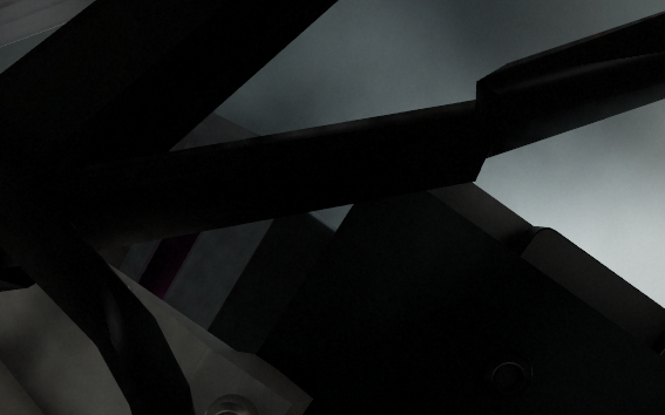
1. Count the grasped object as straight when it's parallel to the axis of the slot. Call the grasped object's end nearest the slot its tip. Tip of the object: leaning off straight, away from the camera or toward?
Away
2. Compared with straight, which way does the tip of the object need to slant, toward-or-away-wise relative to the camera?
Toward the camera
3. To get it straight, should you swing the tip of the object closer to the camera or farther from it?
closer
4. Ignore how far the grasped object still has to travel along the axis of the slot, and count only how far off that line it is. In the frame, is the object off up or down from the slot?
up
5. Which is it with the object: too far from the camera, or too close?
Too close to the camera, 21.1 mm.
